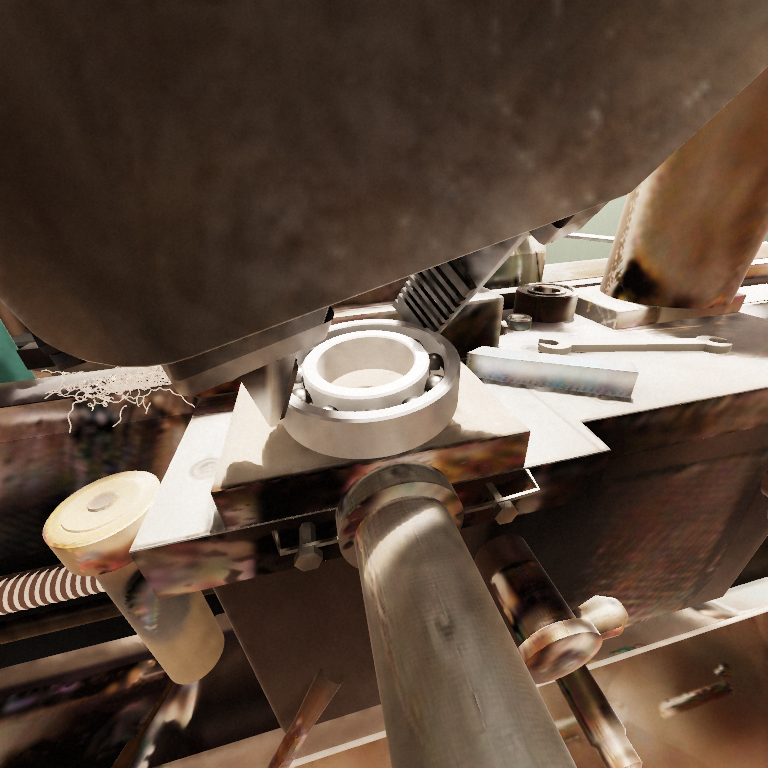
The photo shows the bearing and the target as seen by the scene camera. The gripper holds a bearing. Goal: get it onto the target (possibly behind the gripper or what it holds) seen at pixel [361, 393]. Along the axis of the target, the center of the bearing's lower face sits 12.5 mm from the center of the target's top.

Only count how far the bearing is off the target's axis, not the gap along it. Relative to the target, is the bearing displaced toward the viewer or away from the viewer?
Toward the viewer

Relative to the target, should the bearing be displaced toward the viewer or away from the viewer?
Away from the viewer

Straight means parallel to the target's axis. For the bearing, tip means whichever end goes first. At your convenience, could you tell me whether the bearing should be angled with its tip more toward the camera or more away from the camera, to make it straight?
Toward

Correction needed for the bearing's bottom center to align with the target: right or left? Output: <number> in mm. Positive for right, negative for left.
-3

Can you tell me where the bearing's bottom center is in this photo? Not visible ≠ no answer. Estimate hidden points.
[369, 394]

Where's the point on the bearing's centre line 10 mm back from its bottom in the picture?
[366, 374]

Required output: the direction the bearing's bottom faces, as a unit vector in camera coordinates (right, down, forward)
[0.06, 0.81, 0.58]

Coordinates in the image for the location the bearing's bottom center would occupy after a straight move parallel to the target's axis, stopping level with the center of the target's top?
[371, 420]

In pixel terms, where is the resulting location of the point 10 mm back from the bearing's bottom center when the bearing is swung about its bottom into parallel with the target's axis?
[367, 372]
